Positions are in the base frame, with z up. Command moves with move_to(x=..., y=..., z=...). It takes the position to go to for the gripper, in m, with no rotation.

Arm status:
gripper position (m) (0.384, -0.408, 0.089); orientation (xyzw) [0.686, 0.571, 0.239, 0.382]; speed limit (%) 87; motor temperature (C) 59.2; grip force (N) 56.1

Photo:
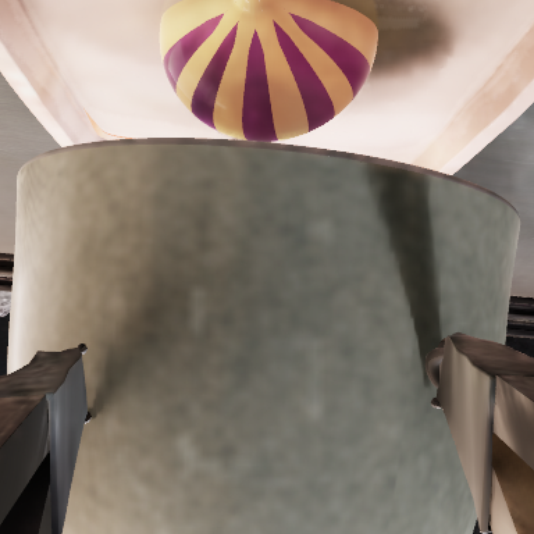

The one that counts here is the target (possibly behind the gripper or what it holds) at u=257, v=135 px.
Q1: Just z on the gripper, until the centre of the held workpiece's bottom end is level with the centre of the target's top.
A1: move_to(x=0.384, y=-0.408, z=0.071)

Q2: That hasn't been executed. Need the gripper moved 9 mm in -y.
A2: move_to(x=0.384, y=-0.417, z=0.089)

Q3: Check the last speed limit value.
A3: 87%
